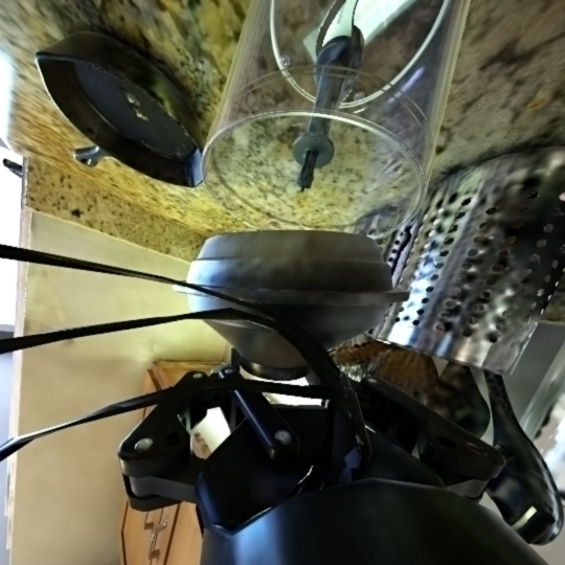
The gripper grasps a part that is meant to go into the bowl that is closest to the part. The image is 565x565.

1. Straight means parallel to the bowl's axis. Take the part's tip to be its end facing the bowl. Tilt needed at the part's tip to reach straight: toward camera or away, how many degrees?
Away, 9°
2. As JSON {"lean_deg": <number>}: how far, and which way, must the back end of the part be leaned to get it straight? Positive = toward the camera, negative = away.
{"lean_deg": 9}
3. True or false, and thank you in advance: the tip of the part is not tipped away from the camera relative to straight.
True
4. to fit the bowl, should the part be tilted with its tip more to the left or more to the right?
right
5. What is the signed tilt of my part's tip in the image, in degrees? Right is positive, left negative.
-12°
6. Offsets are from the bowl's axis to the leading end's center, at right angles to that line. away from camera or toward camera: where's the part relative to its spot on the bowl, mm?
toward camera, 12.2 mm
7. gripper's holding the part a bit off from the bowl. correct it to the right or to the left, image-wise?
to the right
